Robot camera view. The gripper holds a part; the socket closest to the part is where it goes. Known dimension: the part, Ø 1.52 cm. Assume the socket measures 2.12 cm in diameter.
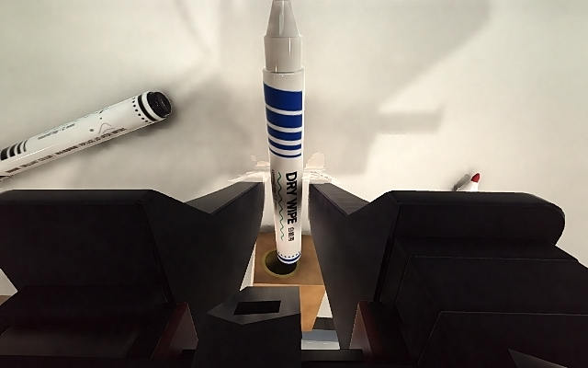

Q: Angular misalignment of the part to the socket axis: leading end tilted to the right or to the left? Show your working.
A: Leading end at (289, 257)
50 mm back along its center line: (287, 201)
If it were straight, that would be at (303, 190)
The difference has a component of 13.4 px to the left
At about 1.87 px/mm, that's 13.4 / 1.87 = 7.2 mm
Its rear end leans asin(7.2 / 50) = 8° that way, so its leading end points to the right
=> right

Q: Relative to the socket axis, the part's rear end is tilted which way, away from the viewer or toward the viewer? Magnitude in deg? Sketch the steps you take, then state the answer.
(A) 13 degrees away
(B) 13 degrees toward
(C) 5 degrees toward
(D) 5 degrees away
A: If it were straight, the part would be seen about 46° from end-on
It's seen about 33° from end-on
Its rear end leans 46 - 33 = 13° toward the viewer, so its leading end points away from the viewer
=> B
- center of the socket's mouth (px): (280, 261)
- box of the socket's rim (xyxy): [264, 250, 296, 274]
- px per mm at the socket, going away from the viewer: 1.1
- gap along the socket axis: 4.5 mm
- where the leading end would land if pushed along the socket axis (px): (288, 262)
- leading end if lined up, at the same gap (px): (281, 256)
